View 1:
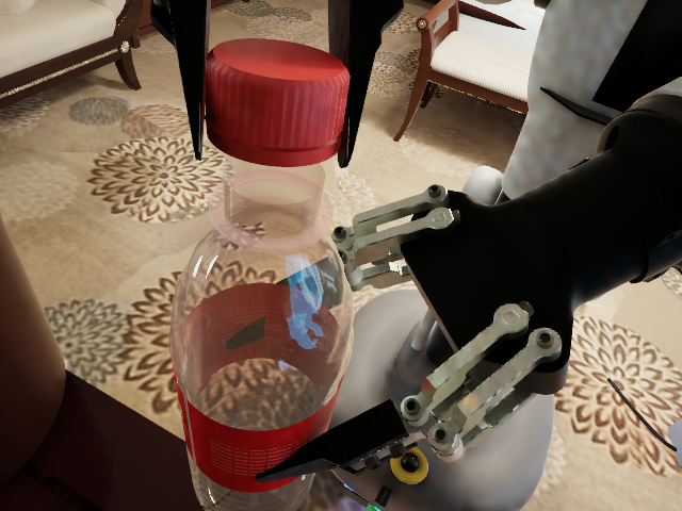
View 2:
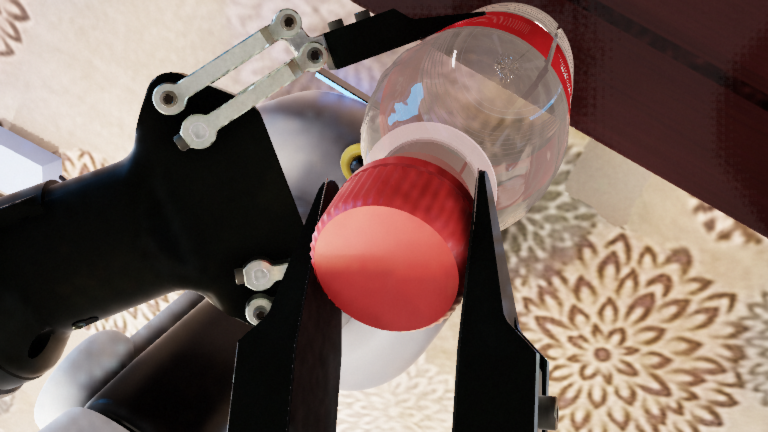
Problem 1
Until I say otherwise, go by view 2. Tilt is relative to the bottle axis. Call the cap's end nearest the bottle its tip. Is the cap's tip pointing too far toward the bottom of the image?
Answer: No

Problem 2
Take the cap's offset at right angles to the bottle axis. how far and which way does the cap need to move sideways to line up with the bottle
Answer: 0.8 mm left

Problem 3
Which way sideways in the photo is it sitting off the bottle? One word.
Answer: right
